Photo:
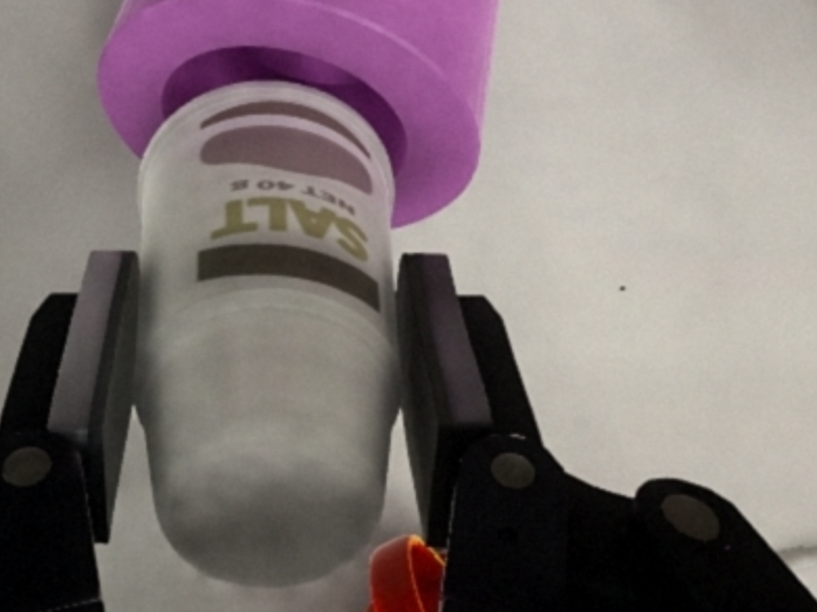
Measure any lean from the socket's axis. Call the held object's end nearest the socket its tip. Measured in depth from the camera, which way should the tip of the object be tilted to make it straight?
Toward the camera
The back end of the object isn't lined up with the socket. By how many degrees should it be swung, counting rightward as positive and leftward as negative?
-9°
